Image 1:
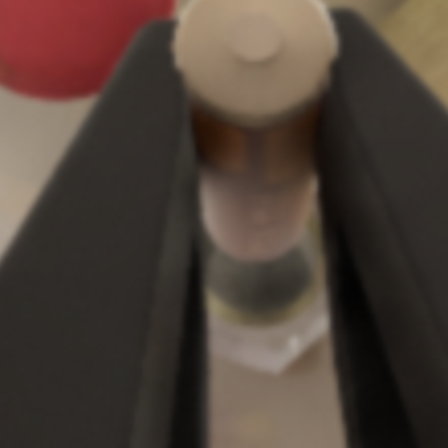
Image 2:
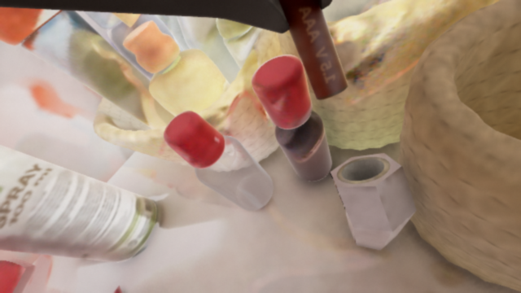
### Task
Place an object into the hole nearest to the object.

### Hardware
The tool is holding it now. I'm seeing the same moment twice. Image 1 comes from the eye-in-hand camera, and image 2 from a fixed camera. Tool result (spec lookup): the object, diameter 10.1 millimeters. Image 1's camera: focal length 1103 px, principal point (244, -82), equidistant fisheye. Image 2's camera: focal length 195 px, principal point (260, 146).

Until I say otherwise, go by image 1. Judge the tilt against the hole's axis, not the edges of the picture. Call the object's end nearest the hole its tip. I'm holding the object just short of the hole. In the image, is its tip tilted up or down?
Up
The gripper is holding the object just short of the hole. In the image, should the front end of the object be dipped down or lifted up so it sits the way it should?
down
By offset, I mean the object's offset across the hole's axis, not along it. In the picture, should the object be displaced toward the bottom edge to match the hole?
No
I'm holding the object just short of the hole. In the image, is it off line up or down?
down
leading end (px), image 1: (256, 213)
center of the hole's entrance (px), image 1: (258, 257)
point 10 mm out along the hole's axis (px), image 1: (258, 237)
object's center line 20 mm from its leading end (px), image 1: (255, 153)
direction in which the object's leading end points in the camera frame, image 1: [0.01, 0.49, 0.87]
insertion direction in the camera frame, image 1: [0.01, 0.53, 0.85]
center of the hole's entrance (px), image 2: (361, 169)
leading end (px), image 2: (332, 93)
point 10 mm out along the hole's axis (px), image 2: (353, 146)
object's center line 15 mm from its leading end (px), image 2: (315, 47)
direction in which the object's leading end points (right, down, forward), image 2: [0.45, 0.85, 0.27]
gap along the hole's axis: 30.9 mm
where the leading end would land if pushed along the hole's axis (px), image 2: (362, 173)
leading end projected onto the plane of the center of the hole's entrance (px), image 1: (256, 282)
